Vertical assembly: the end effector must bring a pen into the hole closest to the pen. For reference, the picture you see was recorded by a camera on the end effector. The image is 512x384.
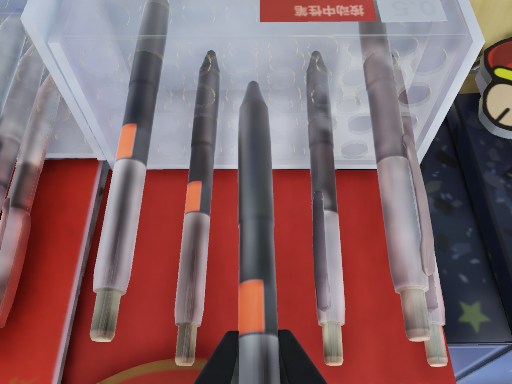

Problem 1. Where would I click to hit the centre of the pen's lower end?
x=253, y=82
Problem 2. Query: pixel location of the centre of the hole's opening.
x=240, y=63
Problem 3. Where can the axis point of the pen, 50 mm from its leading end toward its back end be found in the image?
x=255, y=201
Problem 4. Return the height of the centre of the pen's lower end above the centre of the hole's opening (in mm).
8.9 mm
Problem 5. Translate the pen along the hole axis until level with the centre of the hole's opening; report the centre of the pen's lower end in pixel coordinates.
x=253, y=65
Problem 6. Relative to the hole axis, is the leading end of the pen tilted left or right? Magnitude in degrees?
Left, 1°
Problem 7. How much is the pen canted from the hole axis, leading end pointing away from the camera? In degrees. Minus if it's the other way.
0
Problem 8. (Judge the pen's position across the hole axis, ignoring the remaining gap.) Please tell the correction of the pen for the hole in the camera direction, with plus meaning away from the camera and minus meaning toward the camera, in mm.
-0.8 mm
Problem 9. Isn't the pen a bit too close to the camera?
No
